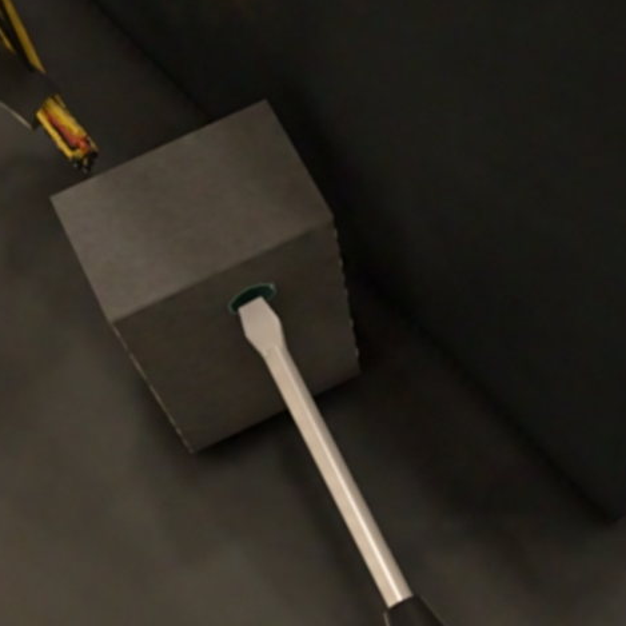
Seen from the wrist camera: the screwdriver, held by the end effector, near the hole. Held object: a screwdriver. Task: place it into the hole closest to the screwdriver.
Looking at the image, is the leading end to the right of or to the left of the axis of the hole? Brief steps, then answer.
Leading end at [250, 303], hole at [252, 298]
Gap along the axis ≈ 2.0 mm
Pushed straight in, it lands at [246, 296]
Its miss has a component of 4.1 px left
Scale that way ≈ 4.8 px/mm
Offset = 4.1 / 4.8 = 0.9 mm
=> left
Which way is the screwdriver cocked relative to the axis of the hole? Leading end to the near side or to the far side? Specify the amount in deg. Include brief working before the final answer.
If it were straight, the screwdriver would be seen about 55° from end-on
It's seen about 54° from end-on
Its tail end leans 55 - 54 = 1° to the near side, so its leading end points to the far side
=> far side, 1 degree
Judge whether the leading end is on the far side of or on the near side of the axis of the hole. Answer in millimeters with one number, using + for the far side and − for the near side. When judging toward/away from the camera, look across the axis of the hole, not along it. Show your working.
Leading end at [250, 303], hole at [252, 298]
Gap along the axis ≈ 2.0 mm
Pushed straight in, it lands at [246, 296]
Its miss has a component of 4.6 px to the near side
Scale that way ≈ 2.94 px/mm
Offset = 4.6 / 2.94 = 1.6 mm
=> -1.6
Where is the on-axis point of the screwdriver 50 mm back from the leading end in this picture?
[351, 502]
